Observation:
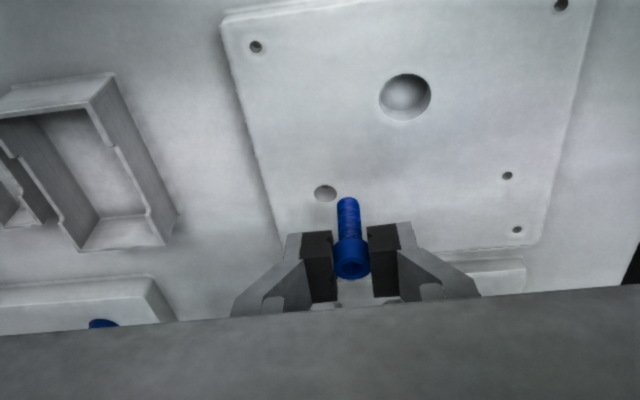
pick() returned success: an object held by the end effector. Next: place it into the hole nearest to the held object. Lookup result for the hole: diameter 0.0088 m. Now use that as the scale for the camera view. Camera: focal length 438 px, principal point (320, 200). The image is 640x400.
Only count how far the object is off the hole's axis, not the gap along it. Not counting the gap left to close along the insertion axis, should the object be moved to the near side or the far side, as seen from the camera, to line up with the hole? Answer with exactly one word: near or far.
far
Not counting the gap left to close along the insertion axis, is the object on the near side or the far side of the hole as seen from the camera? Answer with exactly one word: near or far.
near
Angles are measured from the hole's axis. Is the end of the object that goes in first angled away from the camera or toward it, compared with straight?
toward
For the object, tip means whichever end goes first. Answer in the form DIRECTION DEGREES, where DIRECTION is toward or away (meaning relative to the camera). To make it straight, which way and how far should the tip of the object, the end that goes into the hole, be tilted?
away 5
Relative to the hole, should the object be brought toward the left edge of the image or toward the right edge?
It should be brought toward the left edge.
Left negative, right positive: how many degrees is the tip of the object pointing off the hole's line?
-2°
